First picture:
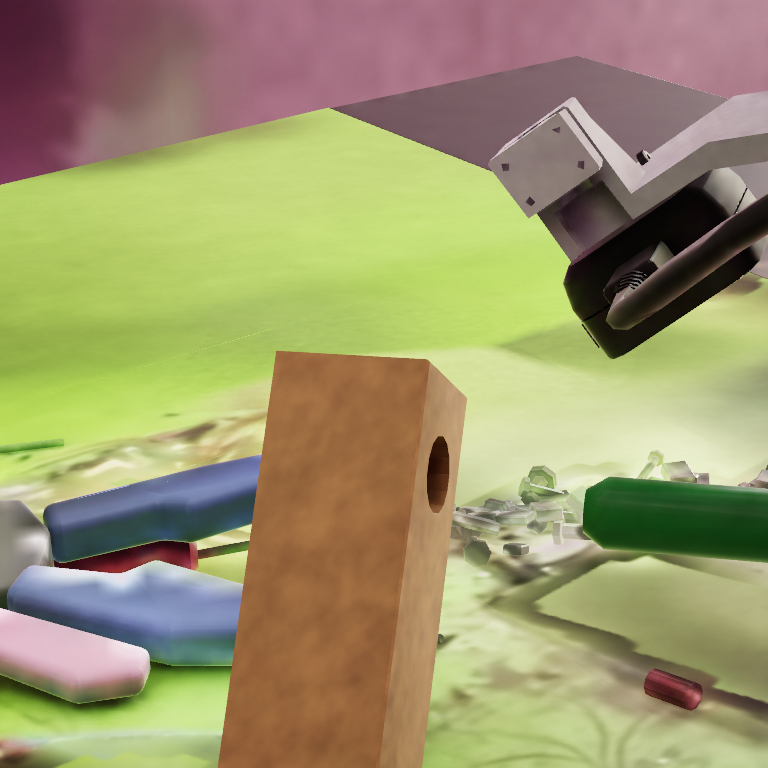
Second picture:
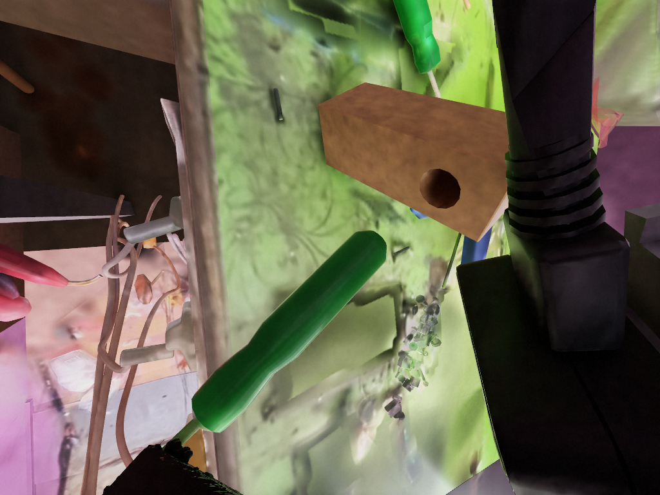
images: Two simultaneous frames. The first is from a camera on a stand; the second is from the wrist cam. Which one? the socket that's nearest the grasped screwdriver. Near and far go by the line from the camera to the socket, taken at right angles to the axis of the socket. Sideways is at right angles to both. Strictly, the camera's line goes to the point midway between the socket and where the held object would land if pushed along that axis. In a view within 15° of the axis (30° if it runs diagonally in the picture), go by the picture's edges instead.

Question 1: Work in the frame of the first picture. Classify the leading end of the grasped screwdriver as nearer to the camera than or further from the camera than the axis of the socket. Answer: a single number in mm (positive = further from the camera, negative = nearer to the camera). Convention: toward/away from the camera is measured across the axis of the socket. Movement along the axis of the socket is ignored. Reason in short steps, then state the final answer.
The first picture: leading end at (584, 510), socket at (438, 474)
The second picture: leading end at (376, 239), socket at (438, 189)
Let g be the gap along the axis, d the offset away from the first picture's camera, and s the offset downward in the first picture
s ≈ 5.8 mm
In the first picture it looks 34.0 mm out along the axis: 0.96 g + 0.27 d = 34.0
In the second picture it looks -1.2 mm across the axis (down is positive): 0.6 d - 0.8 s = -1.2
Solving: g = 33.8 mm, d = 5.7 mm
Final answer: 5.7

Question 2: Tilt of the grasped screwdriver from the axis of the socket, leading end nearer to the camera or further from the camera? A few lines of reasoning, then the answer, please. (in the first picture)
If it were straight, the grasped screwdriver would be seen about 78° from end-on
It's seen about 84° from end-on
Its back end leans 84 - 78 = 6° further from the camera, so its leading end points nearer to the camera
Final answer: nearer
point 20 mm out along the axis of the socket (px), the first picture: (522, 480)
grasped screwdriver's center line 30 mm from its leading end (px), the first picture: (716, 520)
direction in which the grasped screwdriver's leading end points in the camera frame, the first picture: [-0.98, -0.07, 0.19]
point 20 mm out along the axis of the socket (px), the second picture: (409, 214)
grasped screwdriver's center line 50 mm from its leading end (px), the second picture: (282, 334)
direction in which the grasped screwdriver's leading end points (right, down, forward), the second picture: [0.70, -0.66, 0.28]
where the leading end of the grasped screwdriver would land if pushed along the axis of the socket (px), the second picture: (425, 197)
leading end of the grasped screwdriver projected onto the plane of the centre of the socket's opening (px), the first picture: (443, 500)

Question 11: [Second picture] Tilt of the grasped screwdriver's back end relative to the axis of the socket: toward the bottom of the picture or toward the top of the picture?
down

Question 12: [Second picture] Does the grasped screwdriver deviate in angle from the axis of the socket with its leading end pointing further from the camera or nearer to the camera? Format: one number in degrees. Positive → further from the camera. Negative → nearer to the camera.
-5

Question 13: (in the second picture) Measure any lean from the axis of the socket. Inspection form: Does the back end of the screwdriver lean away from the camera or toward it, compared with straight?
The back end leans 5° away from the camera.
